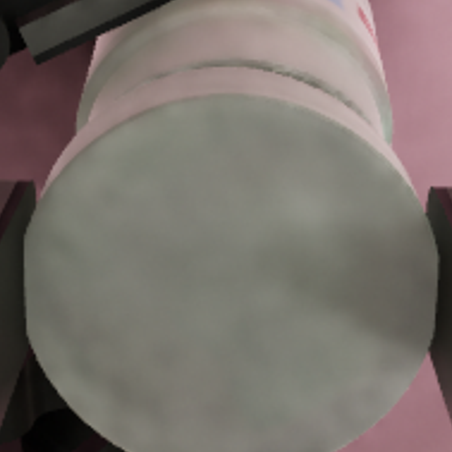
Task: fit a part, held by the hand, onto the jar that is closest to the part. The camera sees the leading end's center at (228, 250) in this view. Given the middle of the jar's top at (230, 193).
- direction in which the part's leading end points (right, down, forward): [0.01, -0.24, 0.97]
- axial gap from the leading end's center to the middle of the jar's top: 8.3 mm
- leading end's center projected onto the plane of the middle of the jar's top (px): (229, 213)
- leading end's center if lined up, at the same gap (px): (229, 230)
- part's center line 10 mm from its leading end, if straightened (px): (227, 299)
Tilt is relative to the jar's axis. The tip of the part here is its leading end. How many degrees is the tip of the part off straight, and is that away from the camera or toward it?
13°, away from the camera
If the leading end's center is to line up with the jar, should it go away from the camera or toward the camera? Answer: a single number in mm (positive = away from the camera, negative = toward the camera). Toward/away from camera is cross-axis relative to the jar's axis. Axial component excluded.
-3.6
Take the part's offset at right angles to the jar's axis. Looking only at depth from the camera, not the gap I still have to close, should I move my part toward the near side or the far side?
Toward the near side.
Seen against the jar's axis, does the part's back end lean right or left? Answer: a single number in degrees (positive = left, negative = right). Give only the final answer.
0
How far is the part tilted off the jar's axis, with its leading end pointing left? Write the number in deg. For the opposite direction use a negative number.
0
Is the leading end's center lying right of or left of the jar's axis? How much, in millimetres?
left, 0.1 mm
